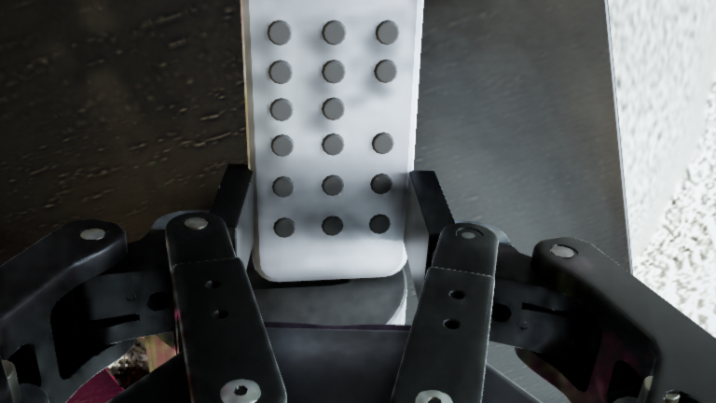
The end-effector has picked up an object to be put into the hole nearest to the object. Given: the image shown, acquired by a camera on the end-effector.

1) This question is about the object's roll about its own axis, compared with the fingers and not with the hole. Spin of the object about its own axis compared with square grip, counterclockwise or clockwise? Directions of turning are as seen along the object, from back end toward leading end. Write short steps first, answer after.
Across its leading end, its midline runs from (263,276) to (395,270)
Square in the fingers, that would run from (264,273) to (396,273)
So it's rolled about 5° counterclockwise
=> counterclockwise
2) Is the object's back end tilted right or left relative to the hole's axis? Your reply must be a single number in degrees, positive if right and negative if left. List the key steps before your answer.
Leading end at (330,273)
50 mm back along its center line: (331,106)
If it were straight, that would be at (331,111)
The difference has a component of 0.7 px right
At about 3.89 px/mm, that's 0.7 / 3.89 = 0.2 mm
Its back end leans asin(0.2 / 50) = 0° that way
=> 0
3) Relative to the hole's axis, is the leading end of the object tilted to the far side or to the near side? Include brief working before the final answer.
Leading end at (330,273)
50 mm back along its center line: (331,106)
If it were straight, that would be at (331,111)
The difference has a component of 5.0 px to the far side
At about 1.43 px/mm, that's 5.0 / 1.43 = 3.5 mm
Its back end leans asin(3.5 / 50) = 4° that way, so its leading end points to the near side
=> near side
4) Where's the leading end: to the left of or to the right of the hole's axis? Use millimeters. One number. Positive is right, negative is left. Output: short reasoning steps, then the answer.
Leading end at (330,273), hole at (275,276)
Gap along the axis ≈ 0.9 mm
Pushed straight in, it lands at (330,275)
Its miss has a component of 54.9 px right
Scale that way ≈ 3.46 px/mm
Offset = 54.9 / 3.46 = 15.9 mm
=> 15.9
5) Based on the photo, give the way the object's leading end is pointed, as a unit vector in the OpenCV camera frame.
[-0.02, 0.91, 0.42]
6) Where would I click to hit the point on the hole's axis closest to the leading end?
(275,274)
